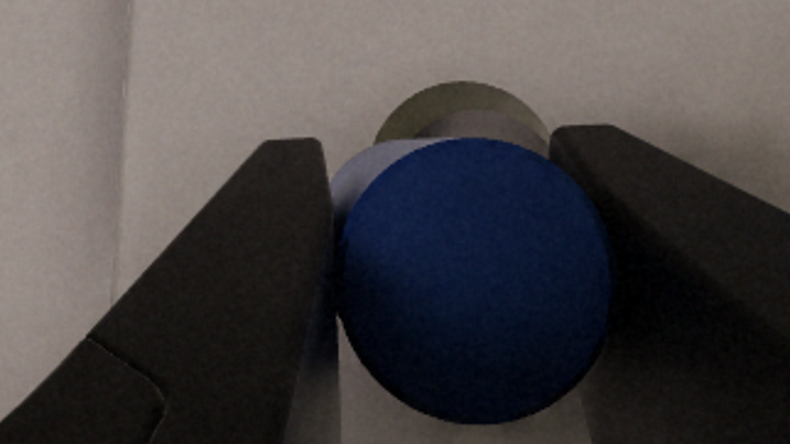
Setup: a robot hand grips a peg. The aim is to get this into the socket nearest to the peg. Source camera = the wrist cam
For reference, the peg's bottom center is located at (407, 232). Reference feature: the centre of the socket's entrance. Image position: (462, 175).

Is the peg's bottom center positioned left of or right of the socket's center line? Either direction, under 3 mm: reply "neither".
Left
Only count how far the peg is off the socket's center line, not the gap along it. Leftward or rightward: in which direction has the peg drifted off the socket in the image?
Leftward
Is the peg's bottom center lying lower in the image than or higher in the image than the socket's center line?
Lower
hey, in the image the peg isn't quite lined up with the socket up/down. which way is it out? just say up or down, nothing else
down
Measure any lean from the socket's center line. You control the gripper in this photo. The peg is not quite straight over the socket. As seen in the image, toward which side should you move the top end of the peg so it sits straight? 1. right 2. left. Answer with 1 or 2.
2
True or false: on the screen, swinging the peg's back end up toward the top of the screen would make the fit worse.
False
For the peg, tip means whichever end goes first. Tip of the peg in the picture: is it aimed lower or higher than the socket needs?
higher
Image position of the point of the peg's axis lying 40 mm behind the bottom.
(459, 267)
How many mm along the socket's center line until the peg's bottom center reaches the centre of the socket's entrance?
Unclear when looking along the axis: roughly 0 to 15 mm. A look from the side would help.
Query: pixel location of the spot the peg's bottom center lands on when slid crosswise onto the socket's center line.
(459, 171)
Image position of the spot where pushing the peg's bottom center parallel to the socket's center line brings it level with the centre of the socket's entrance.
(411, 235)
